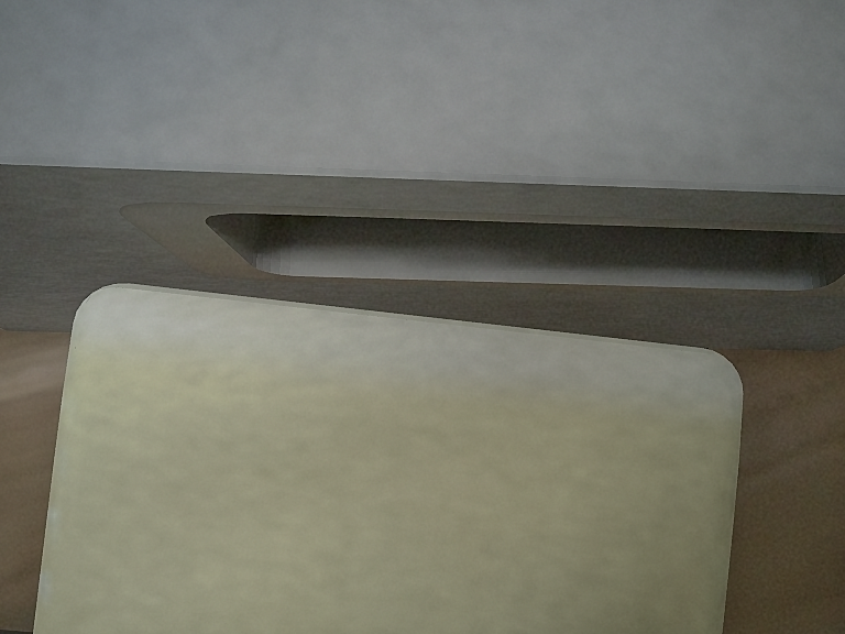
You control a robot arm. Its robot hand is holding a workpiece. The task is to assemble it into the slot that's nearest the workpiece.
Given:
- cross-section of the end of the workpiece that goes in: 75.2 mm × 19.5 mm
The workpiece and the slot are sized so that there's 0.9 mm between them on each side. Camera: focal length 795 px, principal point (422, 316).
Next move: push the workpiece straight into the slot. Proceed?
No. Swing the workpiece's tail end 7° right and 11° closer to the camera, pivoting on its leading end. Move the workpiece 0.0136 m right and 0.0015 m farther from the camera. Then guide it straight in.
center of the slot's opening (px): (548, 256)
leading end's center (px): (432, 318)
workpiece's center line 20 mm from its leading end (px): (413, 492)
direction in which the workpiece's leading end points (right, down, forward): [0.11, -0.99, 0.05]
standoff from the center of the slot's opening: 0.0078 m
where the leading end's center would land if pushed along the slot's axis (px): (432, 254)
